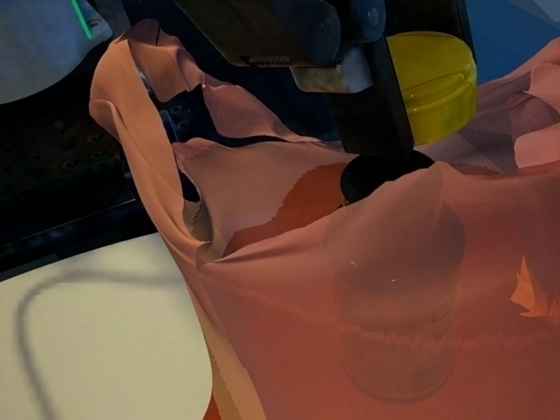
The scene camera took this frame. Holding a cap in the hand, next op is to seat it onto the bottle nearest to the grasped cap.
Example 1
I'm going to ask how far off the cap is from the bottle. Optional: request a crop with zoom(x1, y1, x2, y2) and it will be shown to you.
zoom(250, 10, 540, 300)
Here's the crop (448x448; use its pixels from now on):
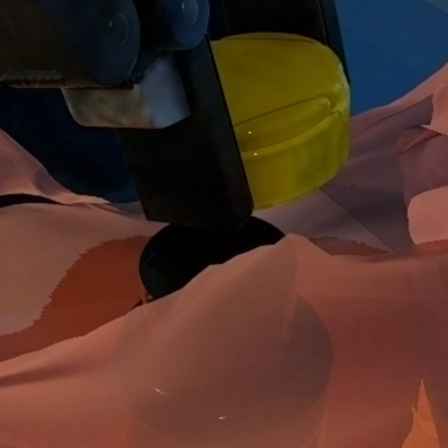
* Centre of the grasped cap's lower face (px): (248, 152)
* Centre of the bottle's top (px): (216, 262)
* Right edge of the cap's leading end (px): (349, 138)
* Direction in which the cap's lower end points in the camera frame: [0.25, 0.73, 0.63]
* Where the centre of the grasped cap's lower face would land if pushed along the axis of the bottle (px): (248, 214)
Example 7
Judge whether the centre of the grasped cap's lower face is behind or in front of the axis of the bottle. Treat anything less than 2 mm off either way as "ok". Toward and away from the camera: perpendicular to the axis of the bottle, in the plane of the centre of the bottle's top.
Behind
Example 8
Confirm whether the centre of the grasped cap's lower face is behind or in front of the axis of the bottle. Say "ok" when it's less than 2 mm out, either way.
Behind
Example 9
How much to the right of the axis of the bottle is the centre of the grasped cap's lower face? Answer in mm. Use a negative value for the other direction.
6.9
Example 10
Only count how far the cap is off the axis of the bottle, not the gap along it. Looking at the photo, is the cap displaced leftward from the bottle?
No
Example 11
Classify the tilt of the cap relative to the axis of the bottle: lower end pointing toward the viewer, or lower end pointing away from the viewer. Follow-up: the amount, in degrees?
4° toward
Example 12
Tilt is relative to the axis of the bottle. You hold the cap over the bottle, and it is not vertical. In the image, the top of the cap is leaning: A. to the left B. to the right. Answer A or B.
A
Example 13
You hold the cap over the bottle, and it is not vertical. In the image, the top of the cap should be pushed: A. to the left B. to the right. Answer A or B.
B
